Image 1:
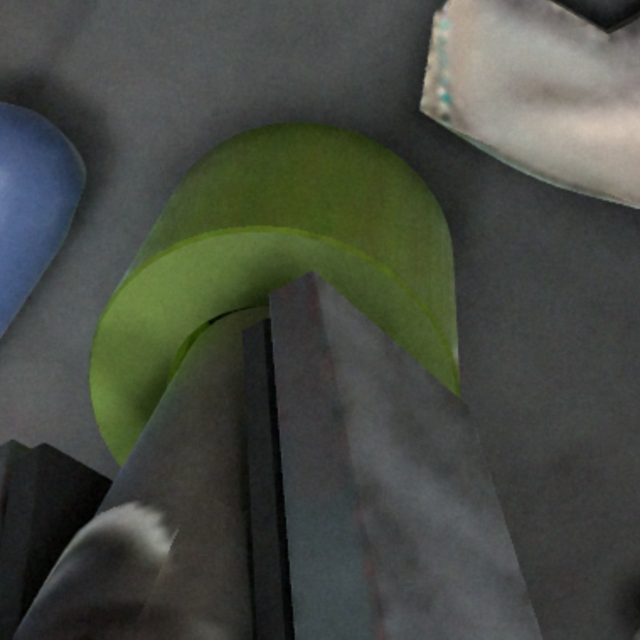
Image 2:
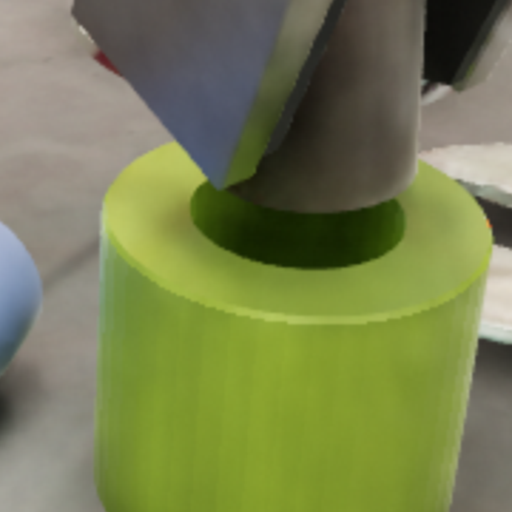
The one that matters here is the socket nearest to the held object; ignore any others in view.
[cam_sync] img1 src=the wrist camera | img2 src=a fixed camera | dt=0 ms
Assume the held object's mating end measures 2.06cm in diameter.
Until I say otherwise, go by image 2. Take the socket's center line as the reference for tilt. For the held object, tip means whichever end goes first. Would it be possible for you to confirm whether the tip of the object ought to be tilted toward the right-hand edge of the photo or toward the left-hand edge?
It ought to be tilted toward the left-hand edge.

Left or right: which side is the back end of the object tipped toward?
Left

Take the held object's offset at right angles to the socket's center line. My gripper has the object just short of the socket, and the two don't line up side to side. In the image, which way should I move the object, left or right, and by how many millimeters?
Left, 1.1 mm

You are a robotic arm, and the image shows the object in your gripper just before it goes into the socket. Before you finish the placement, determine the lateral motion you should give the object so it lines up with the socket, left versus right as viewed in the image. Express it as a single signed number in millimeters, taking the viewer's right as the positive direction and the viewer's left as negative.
-1.1 mm

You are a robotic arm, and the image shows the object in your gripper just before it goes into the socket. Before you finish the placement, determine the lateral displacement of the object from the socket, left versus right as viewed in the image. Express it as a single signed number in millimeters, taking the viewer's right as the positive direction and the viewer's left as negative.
+1.1 mm

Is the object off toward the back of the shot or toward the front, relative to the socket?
Toward the back
